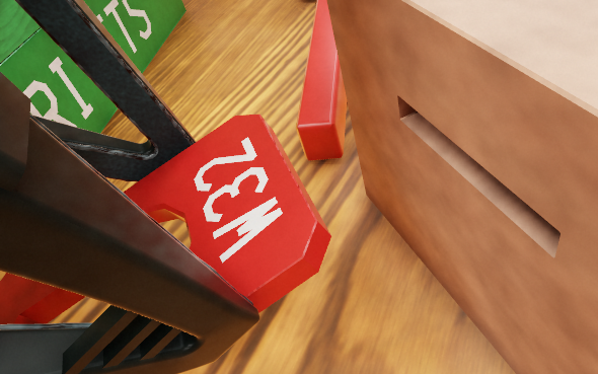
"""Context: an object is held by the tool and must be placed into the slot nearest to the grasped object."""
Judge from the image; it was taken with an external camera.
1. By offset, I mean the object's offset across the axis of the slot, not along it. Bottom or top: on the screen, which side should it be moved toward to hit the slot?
bottom
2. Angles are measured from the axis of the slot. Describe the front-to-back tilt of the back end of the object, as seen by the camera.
Leaning away from the camera
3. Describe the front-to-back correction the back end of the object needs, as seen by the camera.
Leaning toward the camera
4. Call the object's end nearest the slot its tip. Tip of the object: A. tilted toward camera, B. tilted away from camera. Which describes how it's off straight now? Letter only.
A
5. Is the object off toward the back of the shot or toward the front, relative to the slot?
Toward the back
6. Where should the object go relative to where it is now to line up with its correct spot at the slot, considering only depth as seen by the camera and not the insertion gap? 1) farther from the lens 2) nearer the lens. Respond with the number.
2
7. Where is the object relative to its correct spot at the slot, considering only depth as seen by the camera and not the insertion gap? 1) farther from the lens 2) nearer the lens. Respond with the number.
1
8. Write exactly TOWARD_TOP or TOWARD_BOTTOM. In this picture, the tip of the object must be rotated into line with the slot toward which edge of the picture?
TOWARD_BOTTOM
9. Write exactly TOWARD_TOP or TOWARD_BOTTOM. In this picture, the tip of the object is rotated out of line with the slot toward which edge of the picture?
TOWARD_TOP
